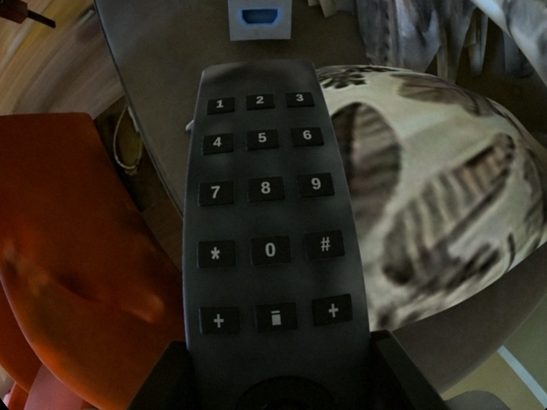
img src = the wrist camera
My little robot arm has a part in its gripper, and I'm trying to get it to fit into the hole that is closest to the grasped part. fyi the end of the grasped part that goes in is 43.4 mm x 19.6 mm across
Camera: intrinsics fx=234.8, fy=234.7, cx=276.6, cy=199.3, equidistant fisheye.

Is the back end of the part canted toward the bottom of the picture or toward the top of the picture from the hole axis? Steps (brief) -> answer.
Leading end at (258, 79)
50 mm back along its center line: (267, 187)
If it were straight, that would be at (258, 152)
The difference has a component of 41.8 px toward the bottom of the picture
At about 2.71 px/mm, that's 41.8 / 2.71 = 15.4 mm
Its back end leans asin(15.4 / 50) = 18° that way, so its leading end points toward the top of the picture
Answer: Down
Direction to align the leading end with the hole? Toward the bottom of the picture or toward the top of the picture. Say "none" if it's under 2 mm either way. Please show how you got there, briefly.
Leading end at (258, 79), hole at (259, 17)
Gap along the axis ≈ 221.8 mm
Pushed straight in, it lands at (259, 21)
Its miss has a component of 4.4 px toward the bottom of the picture
Scale that way ≈ 0.73 px/mm
Offset = 4.4 / 0.73 = 6.0 mm
Answer: Up
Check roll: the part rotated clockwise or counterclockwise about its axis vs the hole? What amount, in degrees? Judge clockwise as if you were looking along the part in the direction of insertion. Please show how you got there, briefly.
Across its leading end, its midline runs from (208, 84) to (308, 77)
Matched to the hole, that would run from (208, 83) to (308, 78)
So it's rolled about 1° counterclockwise
Answer: Counterclockwise, 1°
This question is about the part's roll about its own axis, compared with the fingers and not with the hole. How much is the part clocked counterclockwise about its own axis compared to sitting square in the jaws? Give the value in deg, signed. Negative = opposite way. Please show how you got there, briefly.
Across its leading end, its midline runs from (208, 84) to (308, 77)
Square in the fingers, that would run from (208, 86) to (309, 76)
So it's rolled about 2° clockwise
Answer: -2
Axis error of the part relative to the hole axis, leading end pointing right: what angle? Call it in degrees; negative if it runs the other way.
-2
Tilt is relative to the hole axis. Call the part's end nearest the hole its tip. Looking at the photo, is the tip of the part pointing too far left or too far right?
It's pointing too far left.
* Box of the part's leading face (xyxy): [204, 58, 310, 98]
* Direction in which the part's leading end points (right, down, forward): [-0.09, -0.92, 0.37]
